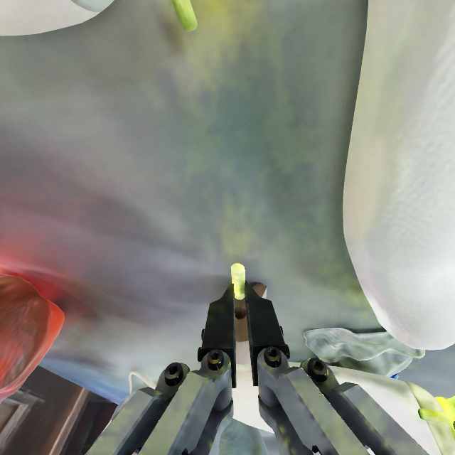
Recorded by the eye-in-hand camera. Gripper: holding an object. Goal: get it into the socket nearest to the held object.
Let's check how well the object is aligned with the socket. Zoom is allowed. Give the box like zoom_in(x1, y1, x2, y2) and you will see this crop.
zoom_in(190, 240, 290, 340)
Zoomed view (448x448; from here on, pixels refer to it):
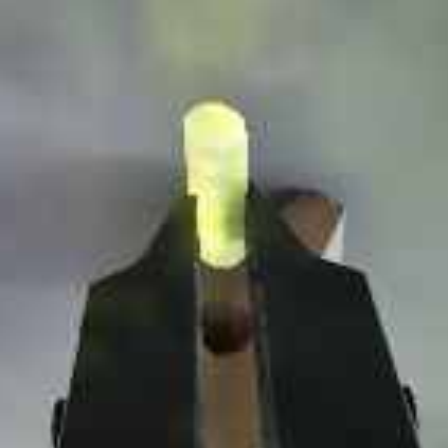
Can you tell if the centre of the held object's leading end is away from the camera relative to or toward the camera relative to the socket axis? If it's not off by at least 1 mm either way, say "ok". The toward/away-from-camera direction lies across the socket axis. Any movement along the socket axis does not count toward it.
away
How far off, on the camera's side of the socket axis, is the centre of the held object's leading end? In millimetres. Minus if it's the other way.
-1.6
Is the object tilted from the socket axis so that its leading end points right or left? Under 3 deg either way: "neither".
neither
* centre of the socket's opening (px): (223, 326)
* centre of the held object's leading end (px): (222, 250)
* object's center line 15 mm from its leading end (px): (219, 187)
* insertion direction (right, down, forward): [0.06, 0.82, 0.57]
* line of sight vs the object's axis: 35 deg
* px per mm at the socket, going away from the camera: 5.6
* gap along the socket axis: 19.0 mm
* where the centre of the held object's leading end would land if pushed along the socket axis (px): (224, 317)
